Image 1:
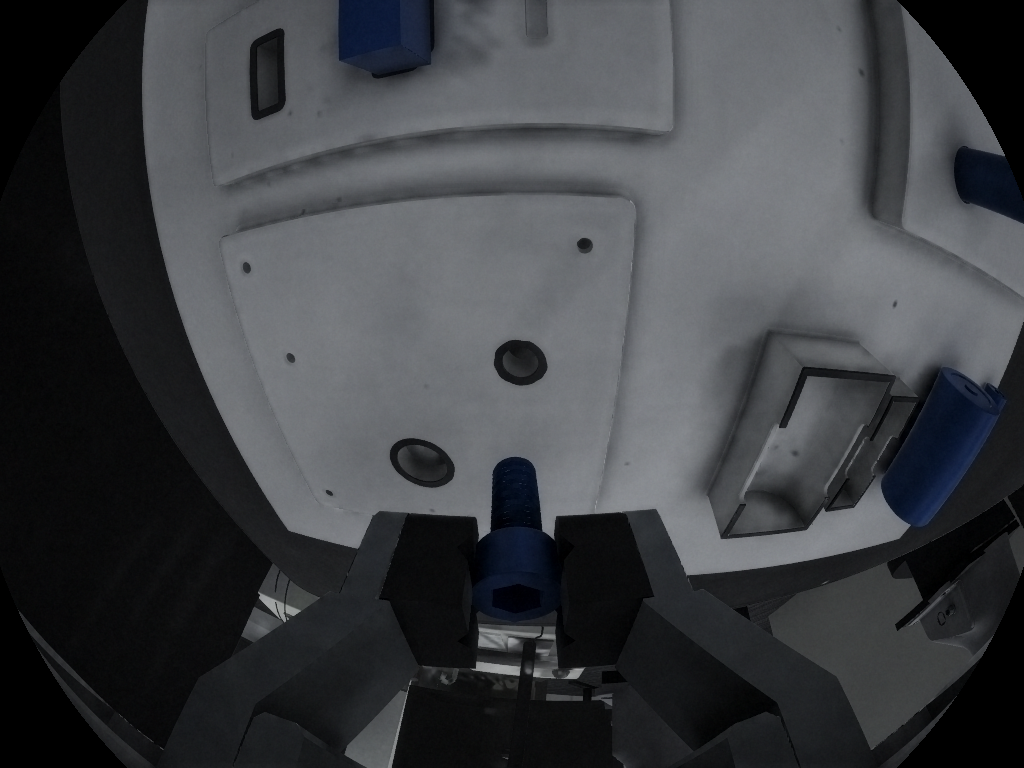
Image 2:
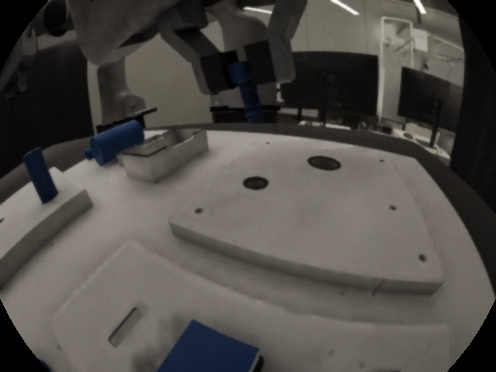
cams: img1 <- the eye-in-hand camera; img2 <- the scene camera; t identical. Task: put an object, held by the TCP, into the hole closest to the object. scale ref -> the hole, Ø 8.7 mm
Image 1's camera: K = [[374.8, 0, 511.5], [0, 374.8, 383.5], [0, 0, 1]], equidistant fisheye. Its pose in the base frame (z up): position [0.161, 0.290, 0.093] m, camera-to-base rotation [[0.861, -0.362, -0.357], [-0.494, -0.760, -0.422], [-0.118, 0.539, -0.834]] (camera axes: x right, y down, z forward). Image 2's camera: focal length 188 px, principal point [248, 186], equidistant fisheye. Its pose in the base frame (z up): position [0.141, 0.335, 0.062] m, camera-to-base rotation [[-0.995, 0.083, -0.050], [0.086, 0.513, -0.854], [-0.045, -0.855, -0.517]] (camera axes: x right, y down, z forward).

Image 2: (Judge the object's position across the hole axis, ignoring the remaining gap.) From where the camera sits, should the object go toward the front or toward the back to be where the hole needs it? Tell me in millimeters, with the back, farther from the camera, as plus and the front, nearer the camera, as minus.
-7 mm
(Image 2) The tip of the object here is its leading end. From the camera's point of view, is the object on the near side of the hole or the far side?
The far side.
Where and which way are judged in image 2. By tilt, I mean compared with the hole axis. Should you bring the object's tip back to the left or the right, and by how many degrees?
The left, 10.1°
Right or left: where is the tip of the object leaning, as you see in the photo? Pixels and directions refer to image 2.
right
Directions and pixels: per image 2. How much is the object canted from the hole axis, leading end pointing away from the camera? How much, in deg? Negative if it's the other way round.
5.6
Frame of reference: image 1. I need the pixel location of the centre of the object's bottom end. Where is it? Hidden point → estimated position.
[514, 472]
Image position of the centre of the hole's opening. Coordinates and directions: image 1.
[520, 363]
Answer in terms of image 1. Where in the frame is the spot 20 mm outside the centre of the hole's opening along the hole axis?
[510, 413]
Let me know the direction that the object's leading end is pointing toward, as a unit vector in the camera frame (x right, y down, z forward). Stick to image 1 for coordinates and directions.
[-0.01, -0.40, 0.91]
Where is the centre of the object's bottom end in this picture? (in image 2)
[256, 121]
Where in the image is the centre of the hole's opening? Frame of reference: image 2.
[255, 182]
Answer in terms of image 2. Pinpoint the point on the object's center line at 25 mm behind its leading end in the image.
[244, 69]
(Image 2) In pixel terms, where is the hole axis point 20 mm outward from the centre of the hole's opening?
[254, 144]
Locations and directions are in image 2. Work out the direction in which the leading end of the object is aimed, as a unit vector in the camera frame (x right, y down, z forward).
[0.22, 0.78, 0.58]
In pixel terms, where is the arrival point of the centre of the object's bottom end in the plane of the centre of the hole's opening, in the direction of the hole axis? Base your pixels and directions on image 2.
[257, 175]
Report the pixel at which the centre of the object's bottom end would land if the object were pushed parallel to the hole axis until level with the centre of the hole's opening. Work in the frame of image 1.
[527, 389]
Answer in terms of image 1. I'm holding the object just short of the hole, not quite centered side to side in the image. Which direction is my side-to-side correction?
Leftward.
